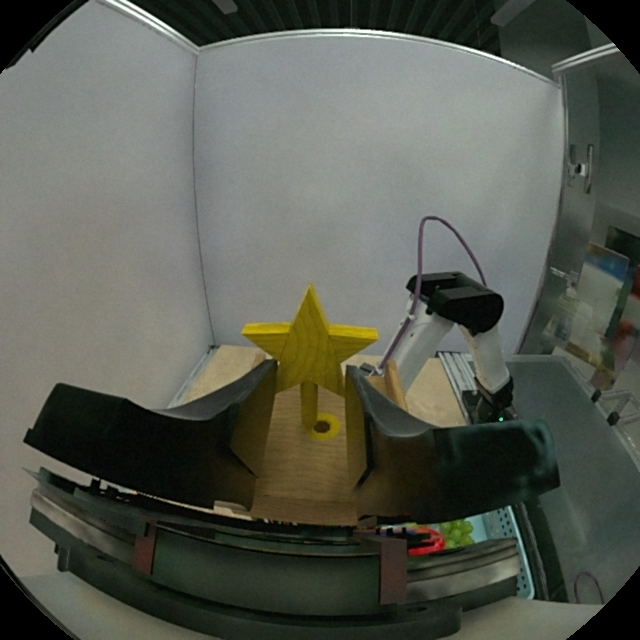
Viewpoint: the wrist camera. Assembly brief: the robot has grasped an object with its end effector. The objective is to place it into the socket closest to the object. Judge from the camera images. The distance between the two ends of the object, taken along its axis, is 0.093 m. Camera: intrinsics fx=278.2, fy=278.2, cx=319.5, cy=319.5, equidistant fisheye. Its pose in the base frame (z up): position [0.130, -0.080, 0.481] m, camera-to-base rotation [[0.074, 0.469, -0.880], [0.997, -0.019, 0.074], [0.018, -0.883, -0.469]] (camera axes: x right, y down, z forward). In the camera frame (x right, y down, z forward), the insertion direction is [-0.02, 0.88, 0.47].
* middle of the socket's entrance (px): (321, 425)
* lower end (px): (309, 423)
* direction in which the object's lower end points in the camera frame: [-0.02, 0.89, 0.46]
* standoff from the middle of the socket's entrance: 3 mm
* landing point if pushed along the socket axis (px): (309, 426)
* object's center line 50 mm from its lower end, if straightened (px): (308, 361)
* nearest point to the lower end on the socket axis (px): (321, 422)
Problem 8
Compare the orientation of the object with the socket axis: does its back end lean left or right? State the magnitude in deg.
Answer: 0°
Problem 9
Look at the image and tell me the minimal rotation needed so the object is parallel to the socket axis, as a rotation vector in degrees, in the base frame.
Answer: [0, 1, 0]
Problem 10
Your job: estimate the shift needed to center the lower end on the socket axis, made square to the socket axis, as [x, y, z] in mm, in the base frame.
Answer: [-0.3, 7.9, 0.0]
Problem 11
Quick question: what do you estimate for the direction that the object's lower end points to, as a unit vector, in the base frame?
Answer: [0.01, -0.01, -1.00]
